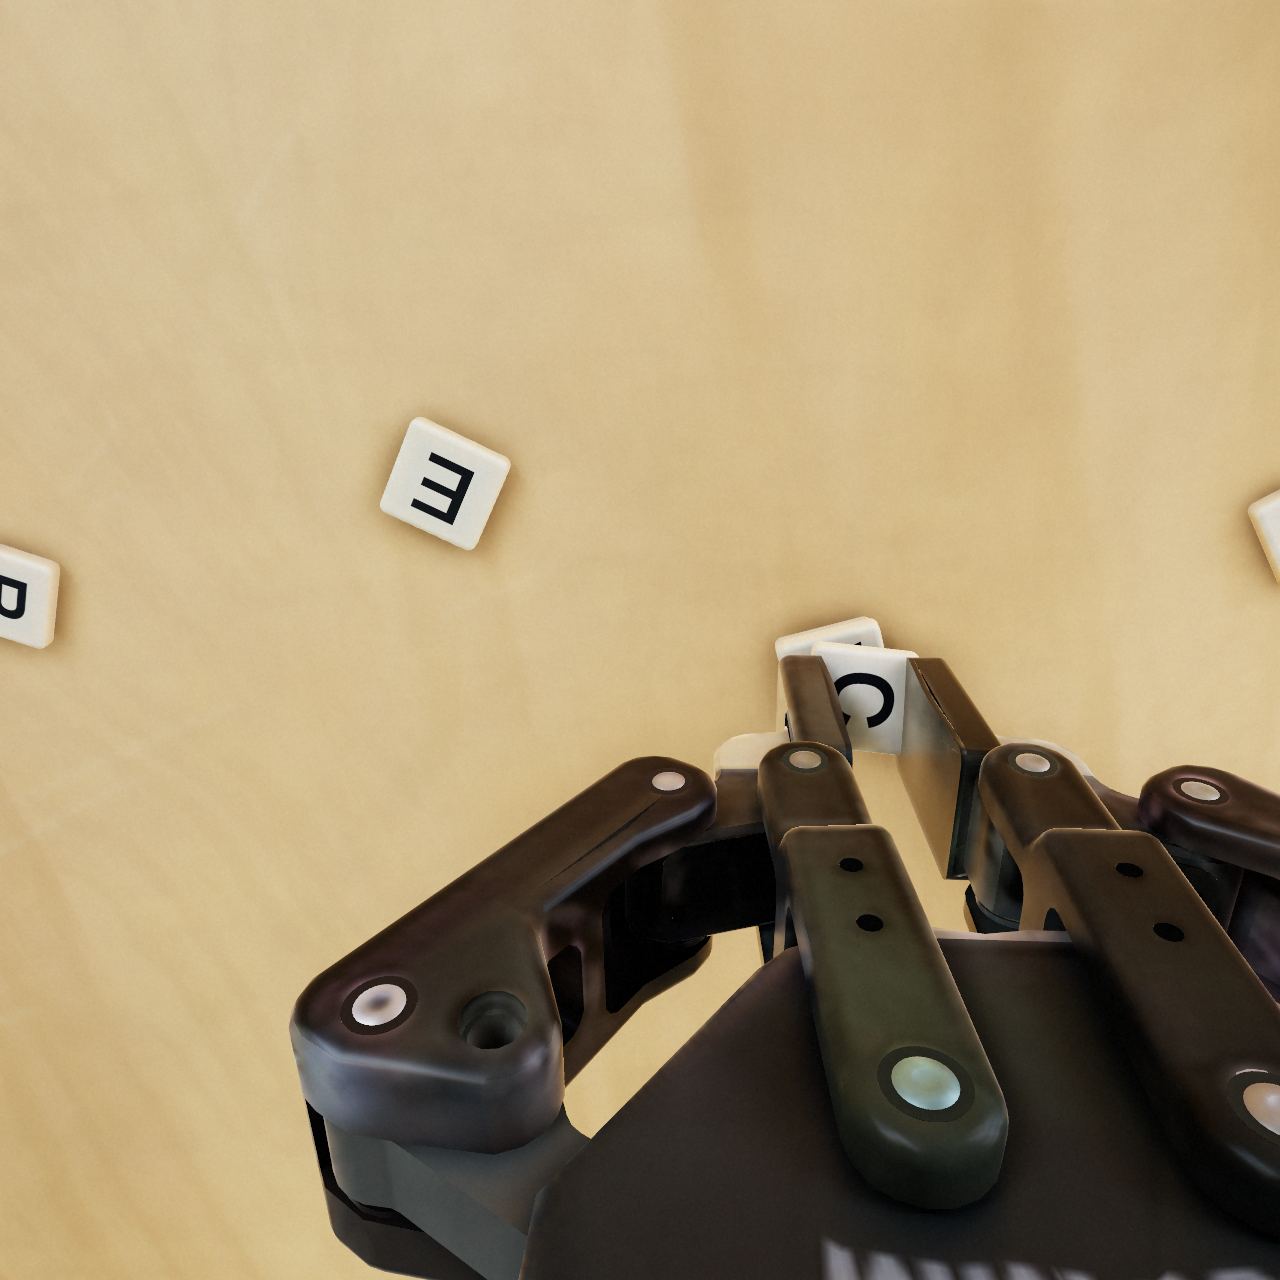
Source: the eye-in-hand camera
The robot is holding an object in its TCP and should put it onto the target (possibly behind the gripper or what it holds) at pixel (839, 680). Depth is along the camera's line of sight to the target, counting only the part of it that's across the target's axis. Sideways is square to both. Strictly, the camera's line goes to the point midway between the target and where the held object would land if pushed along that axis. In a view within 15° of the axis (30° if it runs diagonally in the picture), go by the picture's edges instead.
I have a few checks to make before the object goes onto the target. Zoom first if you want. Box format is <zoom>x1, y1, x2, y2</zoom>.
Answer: <zoom>710, 540, 990, 820</zoom>
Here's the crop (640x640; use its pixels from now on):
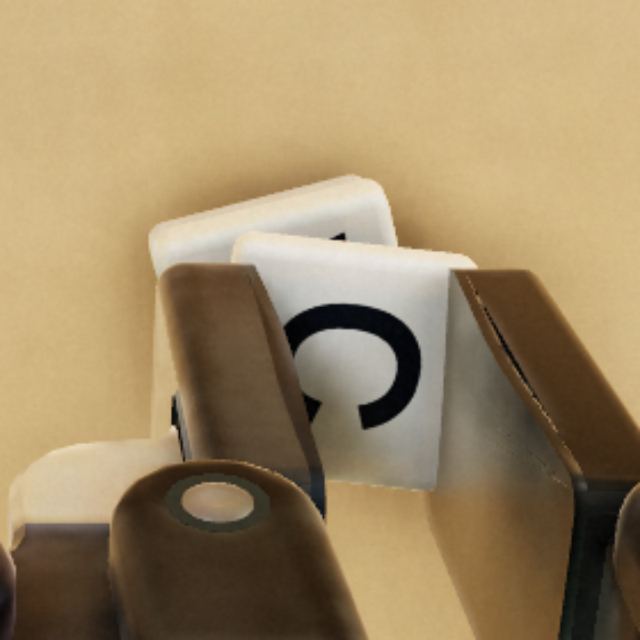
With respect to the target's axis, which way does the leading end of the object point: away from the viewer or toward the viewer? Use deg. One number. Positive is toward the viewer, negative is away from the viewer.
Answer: -9
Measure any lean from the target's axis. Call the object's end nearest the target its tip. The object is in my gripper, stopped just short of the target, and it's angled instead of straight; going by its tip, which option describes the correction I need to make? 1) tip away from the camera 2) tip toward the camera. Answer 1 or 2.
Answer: 2
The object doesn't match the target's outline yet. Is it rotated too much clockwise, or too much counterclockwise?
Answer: It's rotated too much clockwise.
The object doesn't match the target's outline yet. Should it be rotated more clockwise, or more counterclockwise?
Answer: It should be rotated more counterclockwise.
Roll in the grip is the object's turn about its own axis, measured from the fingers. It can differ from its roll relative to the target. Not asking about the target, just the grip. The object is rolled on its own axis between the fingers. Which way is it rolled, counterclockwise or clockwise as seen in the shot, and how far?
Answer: Clockwise, 6°
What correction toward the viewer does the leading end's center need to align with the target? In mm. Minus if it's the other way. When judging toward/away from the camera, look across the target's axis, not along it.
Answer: -0.3
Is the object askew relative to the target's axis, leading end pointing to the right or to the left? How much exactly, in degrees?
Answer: 3° left
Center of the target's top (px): (295, 320)
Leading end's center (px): (335, 353)
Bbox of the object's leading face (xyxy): [199, 226, 476, 478]
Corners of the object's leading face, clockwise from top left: (234, 226), (476, 252), (434, 478), (199, 451)
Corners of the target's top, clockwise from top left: (156, 249), (387, 191), (431, 390), (208, 442)
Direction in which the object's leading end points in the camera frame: [0.05, -0.26, 0.96]
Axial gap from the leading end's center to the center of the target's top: 7.6 mm
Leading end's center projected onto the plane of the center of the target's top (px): (320, 309)
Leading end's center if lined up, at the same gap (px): (309, 365)
